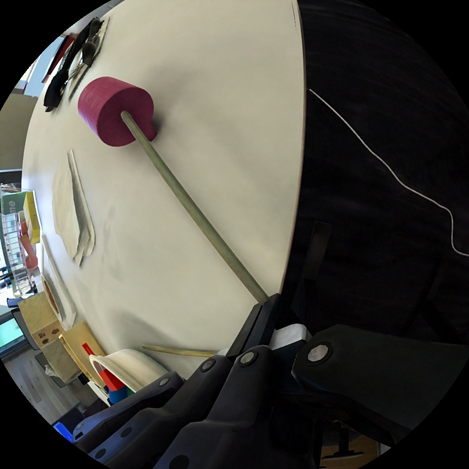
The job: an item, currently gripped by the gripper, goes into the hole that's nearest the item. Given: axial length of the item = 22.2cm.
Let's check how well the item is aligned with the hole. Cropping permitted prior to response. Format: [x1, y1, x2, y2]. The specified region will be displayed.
[60, 60, 160, 160]
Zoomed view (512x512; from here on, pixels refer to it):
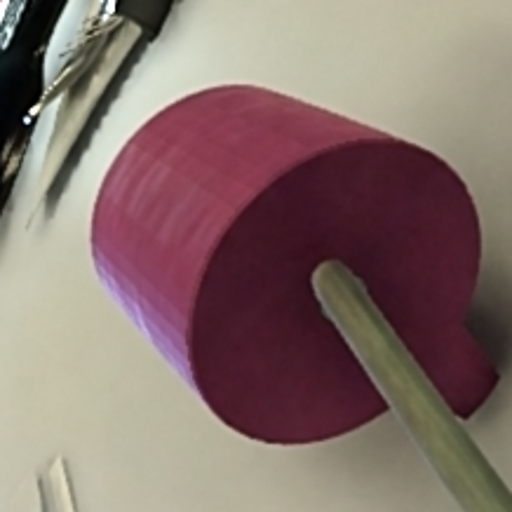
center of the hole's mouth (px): [343, 298]
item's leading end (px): [325, 271]
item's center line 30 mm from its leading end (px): [428, 420]
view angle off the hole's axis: 34°
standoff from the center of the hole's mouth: 2.4 mm
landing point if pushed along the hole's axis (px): [317, 265]
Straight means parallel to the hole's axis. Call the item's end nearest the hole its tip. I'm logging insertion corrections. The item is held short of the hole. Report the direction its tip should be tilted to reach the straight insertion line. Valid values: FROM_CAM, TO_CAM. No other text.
FROM_CAM
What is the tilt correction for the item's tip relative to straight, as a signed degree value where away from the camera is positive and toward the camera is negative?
+6°
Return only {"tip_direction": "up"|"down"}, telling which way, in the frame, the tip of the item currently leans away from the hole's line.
{"tip_direction": "up"}
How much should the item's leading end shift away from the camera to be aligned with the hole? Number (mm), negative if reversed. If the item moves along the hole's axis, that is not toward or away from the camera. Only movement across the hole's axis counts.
6.5
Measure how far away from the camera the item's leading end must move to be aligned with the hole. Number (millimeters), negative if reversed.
6.5
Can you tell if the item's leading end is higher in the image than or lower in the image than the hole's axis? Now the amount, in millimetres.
higher, 1.4 mm
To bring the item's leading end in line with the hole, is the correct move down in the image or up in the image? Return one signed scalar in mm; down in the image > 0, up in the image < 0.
1.4
